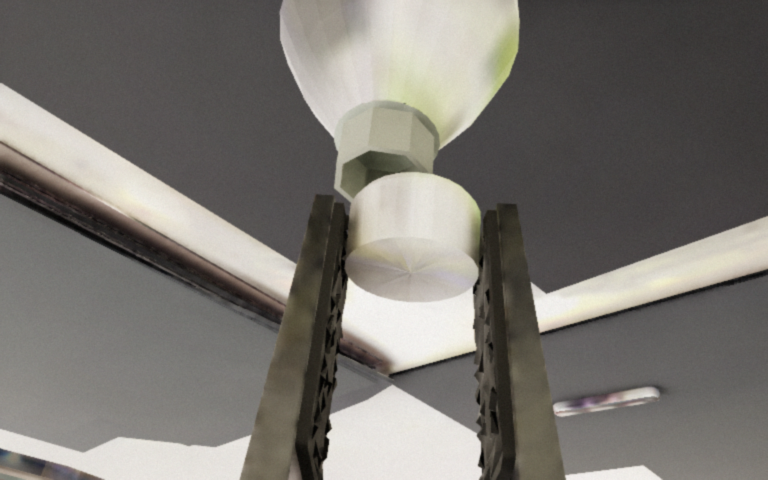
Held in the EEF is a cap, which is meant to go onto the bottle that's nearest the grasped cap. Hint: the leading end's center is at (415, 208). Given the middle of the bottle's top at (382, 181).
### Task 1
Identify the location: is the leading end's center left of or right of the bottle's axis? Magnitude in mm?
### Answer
Right, 7.9 mm
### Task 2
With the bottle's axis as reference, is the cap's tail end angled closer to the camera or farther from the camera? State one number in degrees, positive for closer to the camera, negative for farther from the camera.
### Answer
-5
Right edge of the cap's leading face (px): (477, 213)
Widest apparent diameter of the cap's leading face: 125 px
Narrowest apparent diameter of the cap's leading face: 72 px
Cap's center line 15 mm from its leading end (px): (411, 267)
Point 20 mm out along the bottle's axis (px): (374, 251)
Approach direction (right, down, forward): [0.08, -0.79, 0.60]
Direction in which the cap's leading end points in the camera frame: [0.08, -0.85, 0.53]
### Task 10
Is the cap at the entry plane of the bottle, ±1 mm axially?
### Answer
No
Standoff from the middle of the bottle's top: 7.4 mm
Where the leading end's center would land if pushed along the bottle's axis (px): (416, 184)
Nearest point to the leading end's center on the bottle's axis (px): (380, 206)
